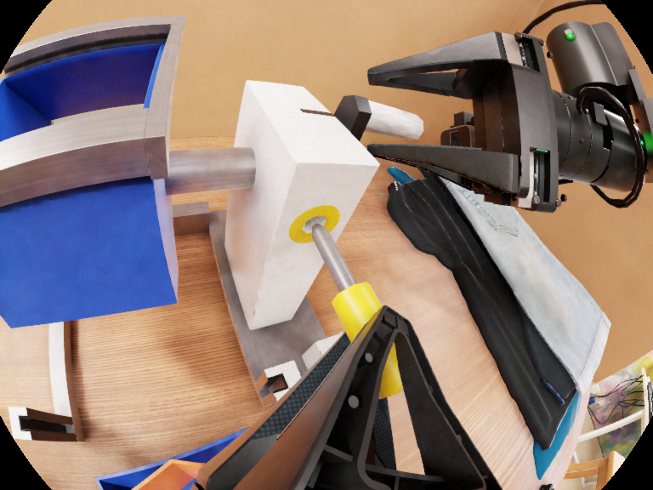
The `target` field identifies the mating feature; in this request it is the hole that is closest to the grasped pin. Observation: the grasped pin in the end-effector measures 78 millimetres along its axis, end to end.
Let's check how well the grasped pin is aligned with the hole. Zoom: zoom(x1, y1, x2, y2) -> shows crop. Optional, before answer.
zoom(270, 190, 370, 290)
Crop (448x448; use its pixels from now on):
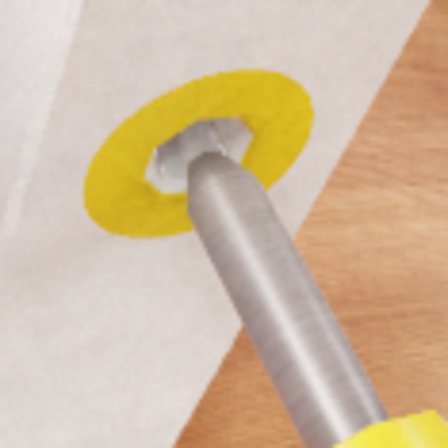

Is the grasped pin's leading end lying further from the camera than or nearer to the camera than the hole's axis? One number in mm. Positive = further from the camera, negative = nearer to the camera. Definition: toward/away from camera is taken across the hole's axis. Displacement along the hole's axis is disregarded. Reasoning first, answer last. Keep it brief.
Leading end at [205, 162], hole at [200, 158]
Gap along the axis ≈ 1.1 mm
Pushed straight in, it lands at [200, 155]
Its miss has a component of 2.5 px nearer to the camera
Scale that way ≈ 5.27 px/mm
Offset = 2.5 / 5.27 = 0.5 mm
Answer: -0.5

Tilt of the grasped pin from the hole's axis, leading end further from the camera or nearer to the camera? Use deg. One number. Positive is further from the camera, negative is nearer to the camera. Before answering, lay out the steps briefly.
Leading end at [205, 162]
30 mm back along its center line: [332, 404]
If it were straight, that would be at [340, 405]
The difference has a component of 3.8 px nearer to the camera
At about 3.55 px/mm, that's 3.8 / 3.55 = 1.1 mm
Its tail end leans asin(1.1 / 30) = 2° that way, so its leading end points further from the camera
Answer: 2
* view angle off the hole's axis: 57 deg
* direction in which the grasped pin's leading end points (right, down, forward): [-0.40, -0.77, 0.50]
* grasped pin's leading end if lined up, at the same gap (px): [204, 166]
